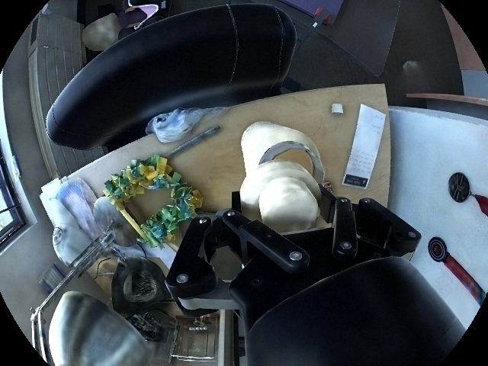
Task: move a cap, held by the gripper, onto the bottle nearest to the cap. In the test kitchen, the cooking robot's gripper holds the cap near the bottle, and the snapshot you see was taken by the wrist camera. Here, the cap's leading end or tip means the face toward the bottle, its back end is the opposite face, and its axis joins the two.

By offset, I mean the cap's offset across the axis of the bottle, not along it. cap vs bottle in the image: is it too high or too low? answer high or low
low
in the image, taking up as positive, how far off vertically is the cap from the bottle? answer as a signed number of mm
-12.0 mm
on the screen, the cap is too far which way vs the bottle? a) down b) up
a
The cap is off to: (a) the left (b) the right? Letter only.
a
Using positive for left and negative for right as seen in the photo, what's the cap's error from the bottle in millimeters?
+18.0 mm
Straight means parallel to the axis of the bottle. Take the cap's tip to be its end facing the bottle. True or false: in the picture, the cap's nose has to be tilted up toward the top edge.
False
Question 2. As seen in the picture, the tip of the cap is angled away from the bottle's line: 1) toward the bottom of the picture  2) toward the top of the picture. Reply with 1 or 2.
2
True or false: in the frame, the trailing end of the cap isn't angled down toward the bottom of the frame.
False
